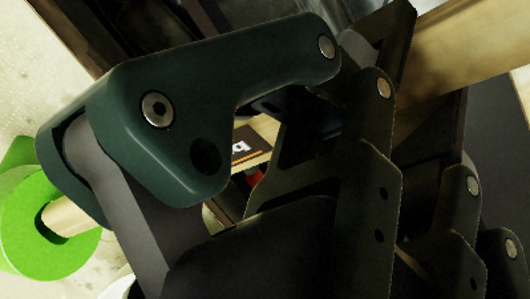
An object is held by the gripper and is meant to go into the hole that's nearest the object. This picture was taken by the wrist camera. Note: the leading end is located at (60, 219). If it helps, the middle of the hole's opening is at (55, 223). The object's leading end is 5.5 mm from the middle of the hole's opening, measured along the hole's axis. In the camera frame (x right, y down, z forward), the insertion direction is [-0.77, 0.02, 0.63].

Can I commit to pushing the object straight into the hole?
No. Tilt the object's rear end 14.2 deg toward the bottom of the picture and 9.8 deg away from the viewer, pivoting on its leading end. Shift the object 2 mm toward the bottom of the picture. Then slide it straight in.
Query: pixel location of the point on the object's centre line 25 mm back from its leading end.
(81, 210)
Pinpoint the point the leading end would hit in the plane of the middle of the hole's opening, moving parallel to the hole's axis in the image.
(55, 218)
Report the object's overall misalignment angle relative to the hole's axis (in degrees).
17.2
